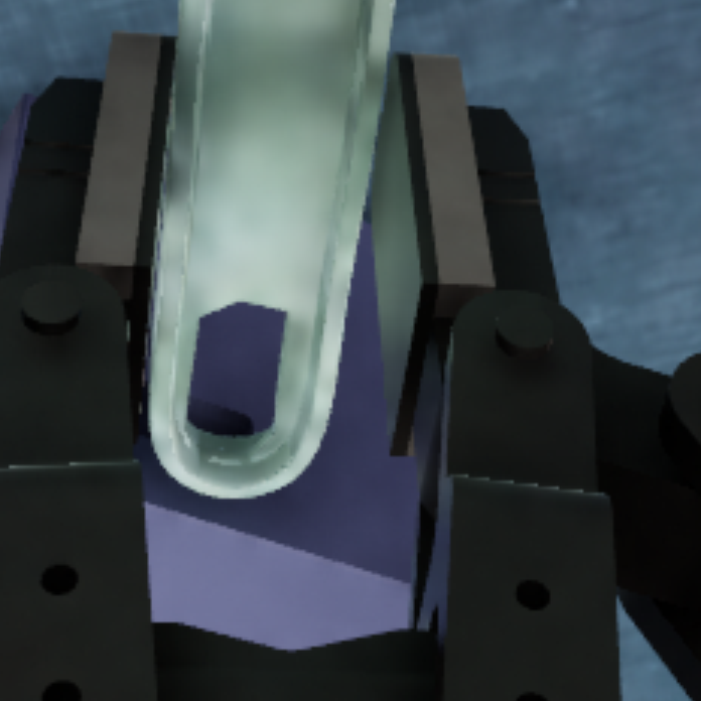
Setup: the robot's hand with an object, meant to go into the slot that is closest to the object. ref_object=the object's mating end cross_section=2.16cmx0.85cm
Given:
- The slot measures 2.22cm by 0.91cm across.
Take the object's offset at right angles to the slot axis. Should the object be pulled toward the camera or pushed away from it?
pushed
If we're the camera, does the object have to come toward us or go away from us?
away from us
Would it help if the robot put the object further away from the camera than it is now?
Yes
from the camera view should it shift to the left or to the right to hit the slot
to the left
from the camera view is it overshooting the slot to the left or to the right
to the right
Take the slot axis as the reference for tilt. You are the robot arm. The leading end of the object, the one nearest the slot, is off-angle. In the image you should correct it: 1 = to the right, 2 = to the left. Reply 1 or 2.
2
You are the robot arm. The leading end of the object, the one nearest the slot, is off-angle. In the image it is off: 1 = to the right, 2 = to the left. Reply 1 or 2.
1
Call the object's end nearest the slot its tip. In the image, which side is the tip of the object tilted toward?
Right
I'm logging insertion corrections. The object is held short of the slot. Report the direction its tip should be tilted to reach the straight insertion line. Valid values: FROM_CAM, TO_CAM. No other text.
TO_CAM
